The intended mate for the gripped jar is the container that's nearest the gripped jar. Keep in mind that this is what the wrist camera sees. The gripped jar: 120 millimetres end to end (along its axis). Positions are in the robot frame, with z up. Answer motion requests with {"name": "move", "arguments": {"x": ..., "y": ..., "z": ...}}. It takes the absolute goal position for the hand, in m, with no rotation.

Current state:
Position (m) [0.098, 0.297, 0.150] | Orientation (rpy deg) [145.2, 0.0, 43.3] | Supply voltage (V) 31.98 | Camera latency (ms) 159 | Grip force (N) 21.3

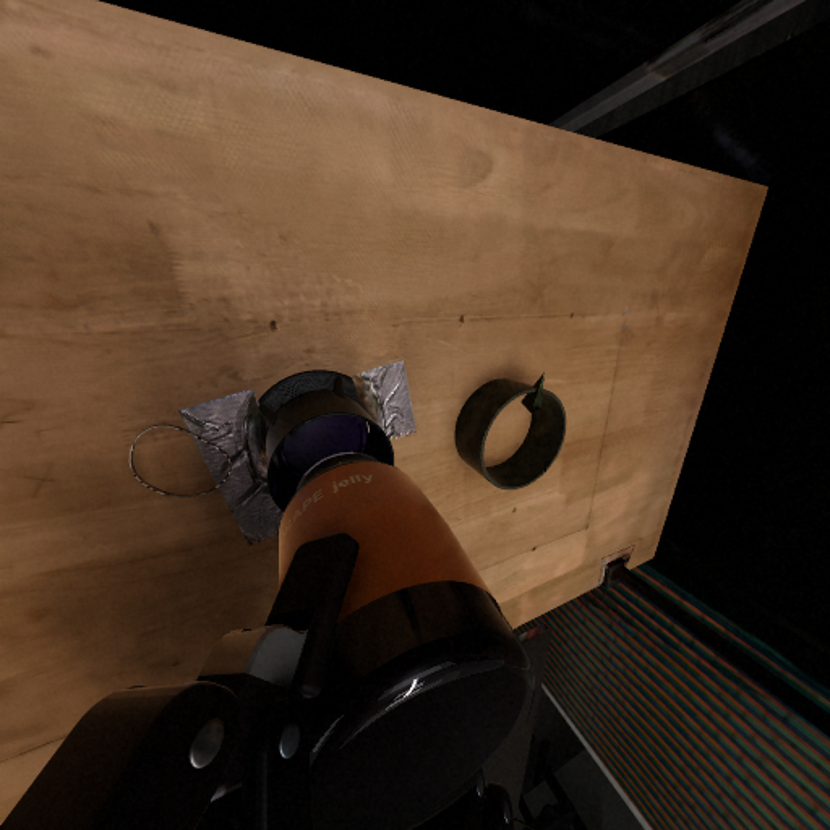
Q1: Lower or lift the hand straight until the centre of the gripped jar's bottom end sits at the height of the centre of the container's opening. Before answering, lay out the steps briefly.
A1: Now at [0.098, 0.297, 0.150]
Move by [0.000, 0.000, -0.024]
x: 0.098 + 0.000 = 0.098
y: 0.297 + 0.000 = 0.297
z: 0.150 - 0.024 = 0.126
Answer: {"name": "move", "arguments": {"x": 0.098, "y": 0.297, "z": 0.126}}
